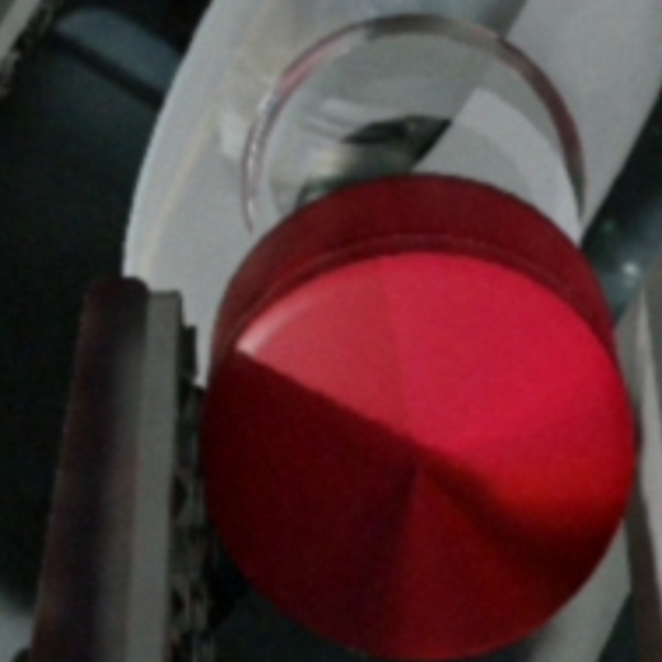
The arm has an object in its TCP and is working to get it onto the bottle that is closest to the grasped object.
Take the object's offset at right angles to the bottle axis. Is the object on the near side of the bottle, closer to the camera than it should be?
No

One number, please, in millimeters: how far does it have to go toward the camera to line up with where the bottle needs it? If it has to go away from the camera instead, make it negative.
+8.3 mm

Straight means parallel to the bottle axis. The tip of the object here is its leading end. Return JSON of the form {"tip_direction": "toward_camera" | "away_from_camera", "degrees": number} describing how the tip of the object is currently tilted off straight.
{"tip_direction": "toward_camera", "degrees": 3}
